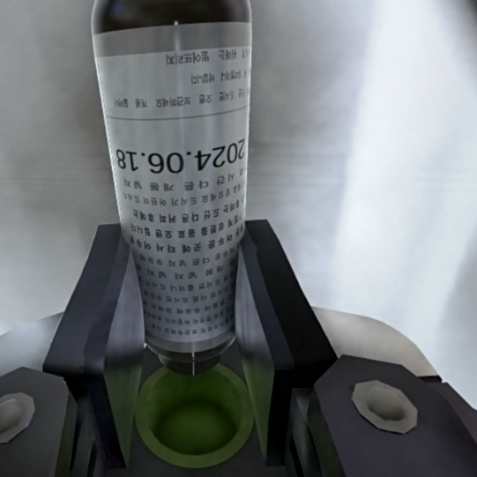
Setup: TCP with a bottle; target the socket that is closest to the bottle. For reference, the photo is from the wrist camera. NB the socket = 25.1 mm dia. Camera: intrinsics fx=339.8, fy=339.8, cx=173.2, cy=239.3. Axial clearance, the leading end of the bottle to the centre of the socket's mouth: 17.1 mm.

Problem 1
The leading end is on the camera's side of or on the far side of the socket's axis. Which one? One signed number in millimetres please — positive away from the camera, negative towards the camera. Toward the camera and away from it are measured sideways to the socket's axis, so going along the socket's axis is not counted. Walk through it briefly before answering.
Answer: Leading end at (190, 347), socket at (193, 404)
Gap along the axis ≈ 17.1 mm
Pushed straight in, it lands at (192, 393)
Its miss has a component of 11.2 px away from the camera
Scale that way ≈ 3.39 px/mm
Offset = 11.2 / 3.39 = 3.3 mm
=> 3.3
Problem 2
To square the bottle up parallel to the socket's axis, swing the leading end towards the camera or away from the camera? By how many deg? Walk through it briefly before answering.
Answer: If it were straight, the bottle would be seen about 43° from end-on
It's seen about 44° from end-on
Its back end leans 44 - 43 = 1° away from the camera, so its leading end points towards the camera
=> away, 1°
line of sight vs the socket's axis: 35°
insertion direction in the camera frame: [0.07, 0.87, 0.48]
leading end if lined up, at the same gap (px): (191, 358)
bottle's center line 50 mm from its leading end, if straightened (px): (178, 139)
